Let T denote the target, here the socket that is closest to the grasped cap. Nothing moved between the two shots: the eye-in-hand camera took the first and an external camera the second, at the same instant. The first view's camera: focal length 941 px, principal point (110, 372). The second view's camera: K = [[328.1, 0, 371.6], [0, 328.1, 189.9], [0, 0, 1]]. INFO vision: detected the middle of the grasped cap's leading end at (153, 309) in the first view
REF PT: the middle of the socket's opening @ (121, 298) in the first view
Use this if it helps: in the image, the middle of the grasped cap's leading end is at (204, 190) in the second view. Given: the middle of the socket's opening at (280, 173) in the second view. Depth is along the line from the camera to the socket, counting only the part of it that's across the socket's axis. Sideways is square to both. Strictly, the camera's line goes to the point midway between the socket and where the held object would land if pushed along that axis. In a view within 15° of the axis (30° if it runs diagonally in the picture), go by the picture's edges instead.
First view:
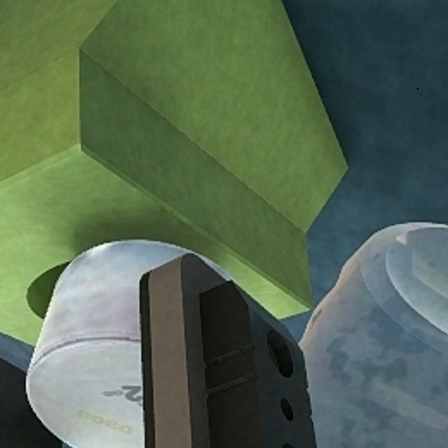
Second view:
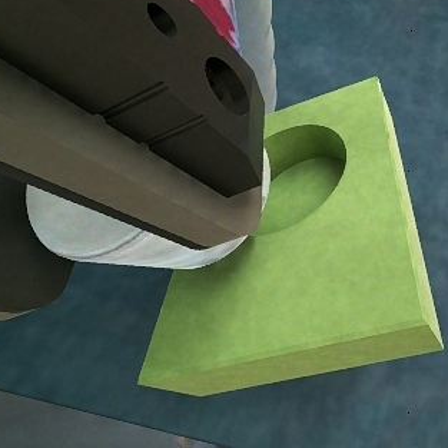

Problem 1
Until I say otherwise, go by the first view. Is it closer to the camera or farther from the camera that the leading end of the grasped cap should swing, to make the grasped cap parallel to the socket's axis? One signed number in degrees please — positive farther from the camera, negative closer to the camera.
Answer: -18

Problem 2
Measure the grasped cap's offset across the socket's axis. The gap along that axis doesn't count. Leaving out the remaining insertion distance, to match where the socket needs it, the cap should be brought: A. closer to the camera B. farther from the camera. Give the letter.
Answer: B

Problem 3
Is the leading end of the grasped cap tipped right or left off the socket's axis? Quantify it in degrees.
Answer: Right, 12°

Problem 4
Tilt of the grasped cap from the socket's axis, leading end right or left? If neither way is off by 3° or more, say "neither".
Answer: Right
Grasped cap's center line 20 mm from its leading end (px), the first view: (131, 404)
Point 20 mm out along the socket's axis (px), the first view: (124, 401)
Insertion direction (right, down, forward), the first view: [-0.02, -0.93, 0.36]
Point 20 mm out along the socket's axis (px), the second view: (228, 109)
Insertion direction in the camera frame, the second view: [0.31, 0.60, 0.74]
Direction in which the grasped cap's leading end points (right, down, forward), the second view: [0.26, 0.28, 0.92]
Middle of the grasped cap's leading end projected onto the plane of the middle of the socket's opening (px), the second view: (230, 212)
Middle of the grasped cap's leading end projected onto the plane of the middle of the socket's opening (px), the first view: (151, 262)
